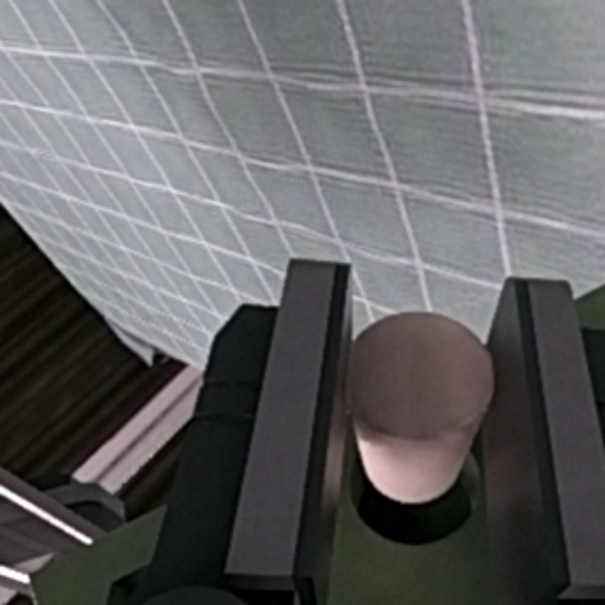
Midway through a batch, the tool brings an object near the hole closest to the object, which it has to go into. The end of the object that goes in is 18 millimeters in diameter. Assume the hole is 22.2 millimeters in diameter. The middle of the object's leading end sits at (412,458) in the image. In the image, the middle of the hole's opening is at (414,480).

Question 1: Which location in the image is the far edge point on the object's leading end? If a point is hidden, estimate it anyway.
(412,415)
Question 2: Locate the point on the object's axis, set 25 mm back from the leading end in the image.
(418,377)
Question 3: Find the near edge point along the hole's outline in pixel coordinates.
(415,545)
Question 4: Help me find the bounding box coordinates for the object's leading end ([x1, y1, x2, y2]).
[364, 415, 460, 504]
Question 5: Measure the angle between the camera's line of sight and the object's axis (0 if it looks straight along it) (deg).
24 deg
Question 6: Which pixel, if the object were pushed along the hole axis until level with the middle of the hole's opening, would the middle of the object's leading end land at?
(413,470)
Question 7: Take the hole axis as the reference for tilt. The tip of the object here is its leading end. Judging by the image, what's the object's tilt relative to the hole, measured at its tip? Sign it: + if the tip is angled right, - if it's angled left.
-2°
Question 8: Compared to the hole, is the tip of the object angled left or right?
Left.
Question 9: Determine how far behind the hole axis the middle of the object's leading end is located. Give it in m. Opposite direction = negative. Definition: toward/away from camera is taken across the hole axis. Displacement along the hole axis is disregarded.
0.0018
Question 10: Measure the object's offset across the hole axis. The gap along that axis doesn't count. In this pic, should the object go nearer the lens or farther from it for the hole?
Nearer
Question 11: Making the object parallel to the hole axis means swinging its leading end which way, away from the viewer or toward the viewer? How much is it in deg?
0 deg
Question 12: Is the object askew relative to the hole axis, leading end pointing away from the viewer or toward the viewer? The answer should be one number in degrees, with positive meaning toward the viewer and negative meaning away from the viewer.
0
